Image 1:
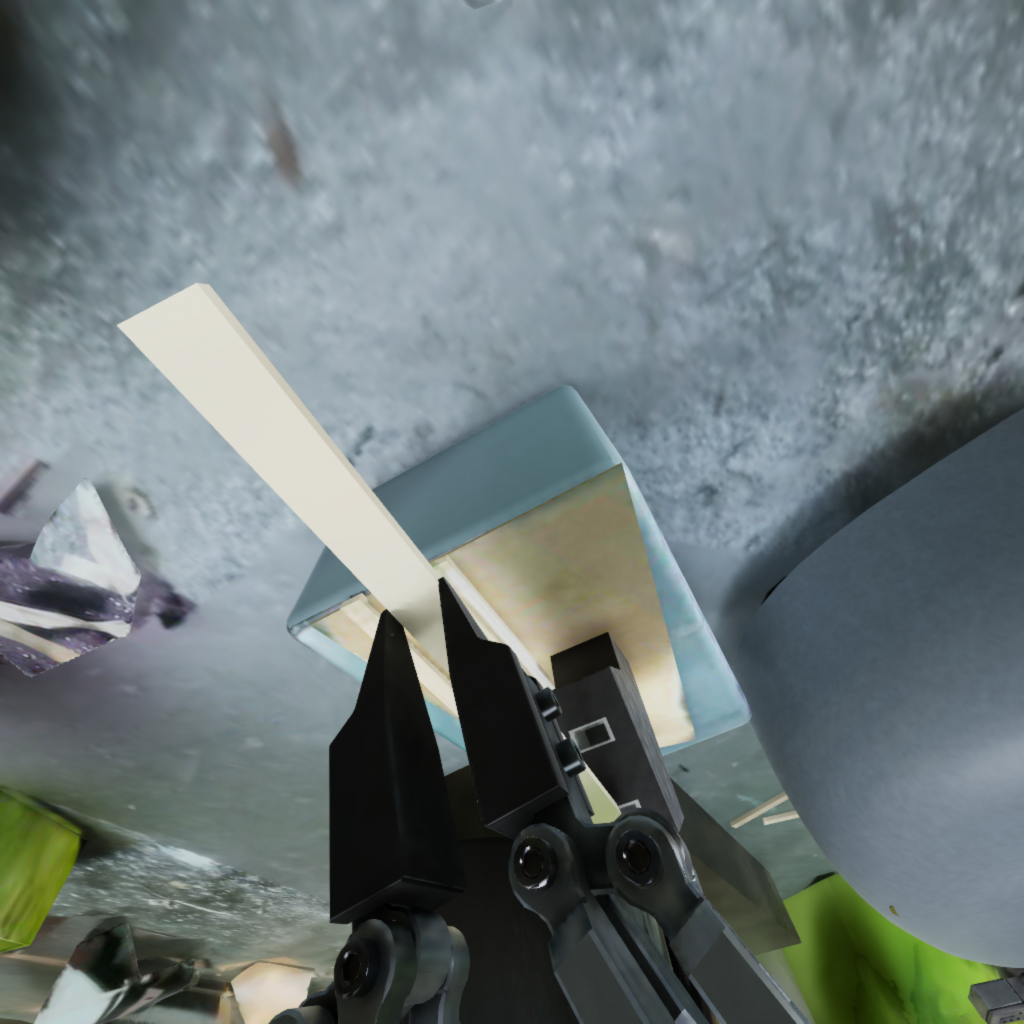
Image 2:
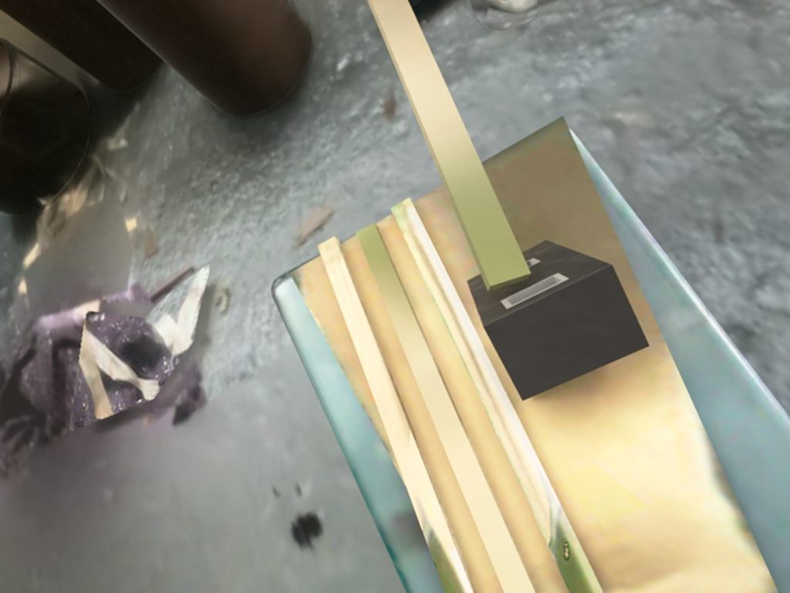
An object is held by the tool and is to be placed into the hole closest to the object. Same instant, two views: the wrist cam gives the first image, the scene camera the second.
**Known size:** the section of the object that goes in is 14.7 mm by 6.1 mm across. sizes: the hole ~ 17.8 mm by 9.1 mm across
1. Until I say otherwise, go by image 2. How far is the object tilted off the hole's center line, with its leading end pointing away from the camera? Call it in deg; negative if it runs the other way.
-26
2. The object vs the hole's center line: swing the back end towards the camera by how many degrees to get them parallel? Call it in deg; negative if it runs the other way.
26
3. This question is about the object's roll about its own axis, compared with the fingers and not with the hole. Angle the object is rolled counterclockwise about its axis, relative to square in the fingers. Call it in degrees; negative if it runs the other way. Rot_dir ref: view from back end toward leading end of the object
0
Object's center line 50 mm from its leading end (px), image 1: (569, 773)
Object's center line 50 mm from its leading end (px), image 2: (458, 165)
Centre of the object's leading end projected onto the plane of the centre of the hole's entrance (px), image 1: (608, 815)
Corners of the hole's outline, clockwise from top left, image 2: (506, 299), (554, 275), (561, 281), (511, 305)
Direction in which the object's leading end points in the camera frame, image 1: [0.42, 0.74, 0.53]
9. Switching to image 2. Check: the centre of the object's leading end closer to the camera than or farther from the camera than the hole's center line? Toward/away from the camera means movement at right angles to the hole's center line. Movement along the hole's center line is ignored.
Farther
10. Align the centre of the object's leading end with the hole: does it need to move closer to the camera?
Yes
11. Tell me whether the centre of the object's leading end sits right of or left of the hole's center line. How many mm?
Left, 5.9 mm
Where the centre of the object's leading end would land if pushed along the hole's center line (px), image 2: (515, 295)
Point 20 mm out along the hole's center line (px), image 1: (613, 830)
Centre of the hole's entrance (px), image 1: (622, 820)
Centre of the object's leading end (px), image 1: (606, 817)
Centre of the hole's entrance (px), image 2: (532, 290)
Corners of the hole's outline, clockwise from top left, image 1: (601, 814), (635, 803), (644, 826), (609, 837)
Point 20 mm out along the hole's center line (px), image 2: (506, 238)
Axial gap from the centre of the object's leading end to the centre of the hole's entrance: 4.8 mm
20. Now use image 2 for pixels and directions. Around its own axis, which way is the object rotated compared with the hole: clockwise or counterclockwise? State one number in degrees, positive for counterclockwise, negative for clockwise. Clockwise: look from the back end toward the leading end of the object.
10
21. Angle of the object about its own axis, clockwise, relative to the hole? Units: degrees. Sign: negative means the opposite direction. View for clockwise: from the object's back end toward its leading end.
-10
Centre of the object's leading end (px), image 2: (509, 283)
